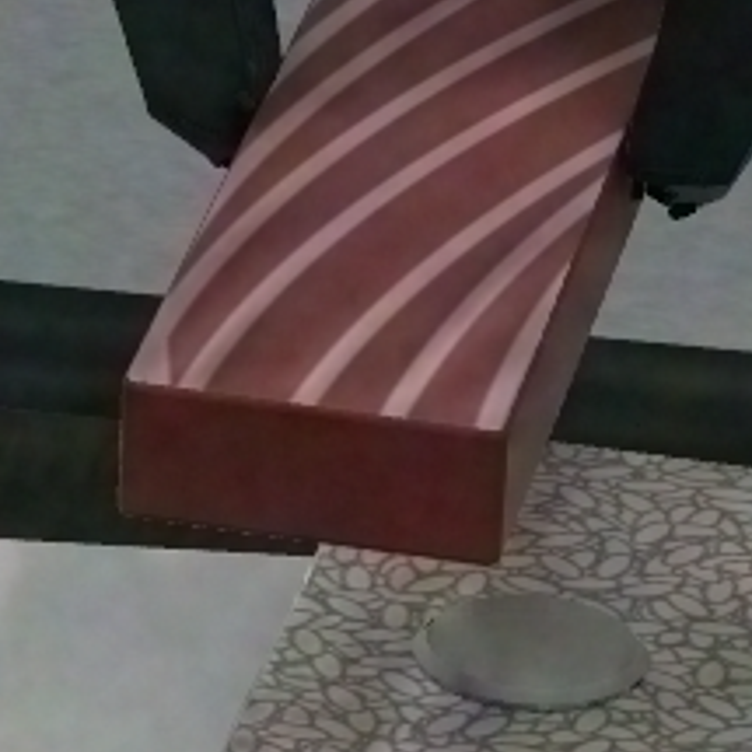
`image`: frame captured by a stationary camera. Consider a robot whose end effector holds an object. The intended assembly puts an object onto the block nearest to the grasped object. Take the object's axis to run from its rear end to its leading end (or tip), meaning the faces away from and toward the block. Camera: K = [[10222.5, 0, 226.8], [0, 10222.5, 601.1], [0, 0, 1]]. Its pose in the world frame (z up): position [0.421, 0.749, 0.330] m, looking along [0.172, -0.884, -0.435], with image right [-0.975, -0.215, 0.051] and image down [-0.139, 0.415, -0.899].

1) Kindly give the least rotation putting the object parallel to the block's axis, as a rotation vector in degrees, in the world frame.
[2, 0, 0]
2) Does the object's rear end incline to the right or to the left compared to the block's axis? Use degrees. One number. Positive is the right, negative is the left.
-1
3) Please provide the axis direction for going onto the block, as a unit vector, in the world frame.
[0.00, 0.00, -1.00]
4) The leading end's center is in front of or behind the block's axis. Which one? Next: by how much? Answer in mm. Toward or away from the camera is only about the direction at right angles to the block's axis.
2 mm in front
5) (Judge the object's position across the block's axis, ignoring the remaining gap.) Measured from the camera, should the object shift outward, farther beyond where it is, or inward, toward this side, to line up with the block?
Outward
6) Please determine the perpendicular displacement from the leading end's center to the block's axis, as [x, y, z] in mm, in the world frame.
[-8.9, -3.7, 0.0]
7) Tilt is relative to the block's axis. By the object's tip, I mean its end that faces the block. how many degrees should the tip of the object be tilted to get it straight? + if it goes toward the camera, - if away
+2°
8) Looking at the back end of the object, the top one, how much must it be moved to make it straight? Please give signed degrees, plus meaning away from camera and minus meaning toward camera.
+2°
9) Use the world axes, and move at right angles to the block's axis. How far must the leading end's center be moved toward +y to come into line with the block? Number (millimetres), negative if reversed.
-4
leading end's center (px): (415, 293)
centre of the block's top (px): (532, 640)
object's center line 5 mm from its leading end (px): (418, 224)
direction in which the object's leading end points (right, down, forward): [-0.04, 0.89, 0.46]
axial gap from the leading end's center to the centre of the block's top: 26 mm
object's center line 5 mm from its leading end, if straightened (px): (419, 224)
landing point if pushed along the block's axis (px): (392, 645)
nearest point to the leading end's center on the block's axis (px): (558, 289)
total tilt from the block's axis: 2 degrees
